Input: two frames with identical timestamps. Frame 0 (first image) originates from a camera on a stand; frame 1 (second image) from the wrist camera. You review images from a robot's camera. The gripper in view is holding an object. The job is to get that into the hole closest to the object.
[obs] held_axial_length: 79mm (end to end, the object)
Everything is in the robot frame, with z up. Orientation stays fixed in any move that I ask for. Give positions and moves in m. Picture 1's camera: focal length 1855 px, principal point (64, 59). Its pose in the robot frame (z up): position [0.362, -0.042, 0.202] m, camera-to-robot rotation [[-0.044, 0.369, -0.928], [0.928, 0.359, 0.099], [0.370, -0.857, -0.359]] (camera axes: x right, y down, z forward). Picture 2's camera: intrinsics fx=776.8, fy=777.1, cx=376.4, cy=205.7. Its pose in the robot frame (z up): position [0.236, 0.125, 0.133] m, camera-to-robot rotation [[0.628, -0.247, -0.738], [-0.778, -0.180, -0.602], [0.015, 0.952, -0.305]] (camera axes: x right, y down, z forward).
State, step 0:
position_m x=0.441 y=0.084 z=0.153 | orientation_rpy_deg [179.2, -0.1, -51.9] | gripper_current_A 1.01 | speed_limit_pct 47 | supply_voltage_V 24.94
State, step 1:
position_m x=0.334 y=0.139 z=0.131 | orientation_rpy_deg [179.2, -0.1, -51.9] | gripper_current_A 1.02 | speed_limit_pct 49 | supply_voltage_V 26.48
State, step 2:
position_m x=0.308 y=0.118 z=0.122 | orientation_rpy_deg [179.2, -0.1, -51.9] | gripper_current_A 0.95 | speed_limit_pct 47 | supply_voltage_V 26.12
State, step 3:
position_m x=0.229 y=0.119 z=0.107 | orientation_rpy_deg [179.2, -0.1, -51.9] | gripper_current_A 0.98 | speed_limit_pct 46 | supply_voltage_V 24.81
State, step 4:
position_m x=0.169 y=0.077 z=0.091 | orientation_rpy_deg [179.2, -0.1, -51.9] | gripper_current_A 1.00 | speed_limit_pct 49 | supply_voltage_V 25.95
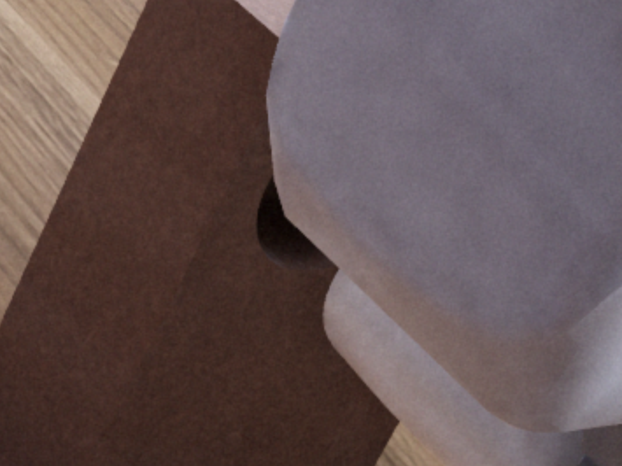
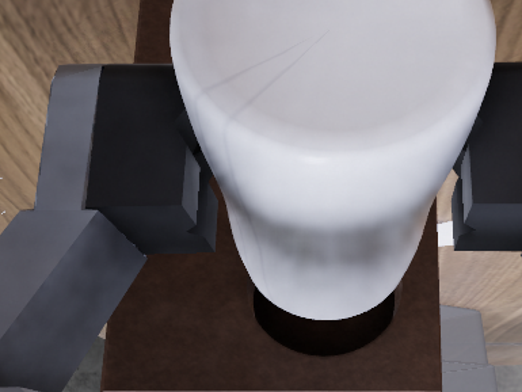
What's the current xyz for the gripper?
x=0.169 y=0.077 z=0.091

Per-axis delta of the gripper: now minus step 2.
x=-0.139 y=-0.041 z=-0.031

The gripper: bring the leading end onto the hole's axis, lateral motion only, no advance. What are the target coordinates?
x=0.169 y=0.077 z=0.094
